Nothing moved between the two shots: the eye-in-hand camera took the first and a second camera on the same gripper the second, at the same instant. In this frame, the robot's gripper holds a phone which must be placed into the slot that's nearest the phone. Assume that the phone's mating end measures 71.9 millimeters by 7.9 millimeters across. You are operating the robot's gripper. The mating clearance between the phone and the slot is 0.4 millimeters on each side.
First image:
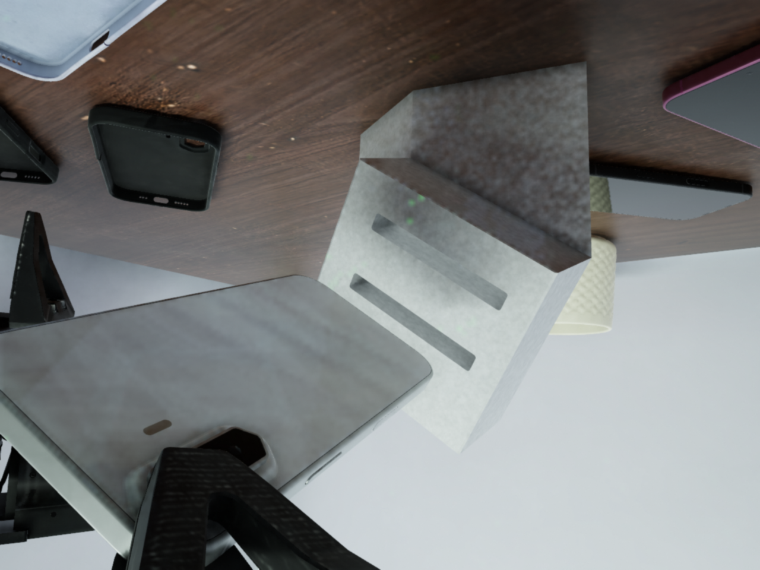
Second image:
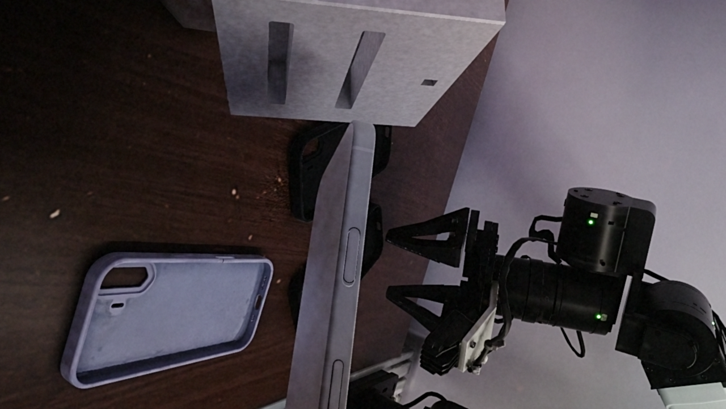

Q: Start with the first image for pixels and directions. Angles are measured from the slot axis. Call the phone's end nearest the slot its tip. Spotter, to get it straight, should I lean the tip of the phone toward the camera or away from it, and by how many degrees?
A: Toward the camera, 12°
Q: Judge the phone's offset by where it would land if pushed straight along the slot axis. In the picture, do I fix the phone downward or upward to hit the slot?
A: Fix it downward in the picture.
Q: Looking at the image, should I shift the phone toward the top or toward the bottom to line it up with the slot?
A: Shift it toward the bottom of the image.
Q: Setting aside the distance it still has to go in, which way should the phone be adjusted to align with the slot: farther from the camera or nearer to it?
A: Farther
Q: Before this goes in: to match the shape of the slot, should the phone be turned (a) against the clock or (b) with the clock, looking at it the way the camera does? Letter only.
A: a
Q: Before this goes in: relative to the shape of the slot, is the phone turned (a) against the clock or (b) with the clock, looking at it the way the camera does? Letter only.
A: b
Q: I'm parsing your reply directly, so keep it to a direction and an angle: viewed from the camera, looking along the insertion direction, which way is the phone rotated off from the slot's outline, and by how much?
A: clockwise 4°
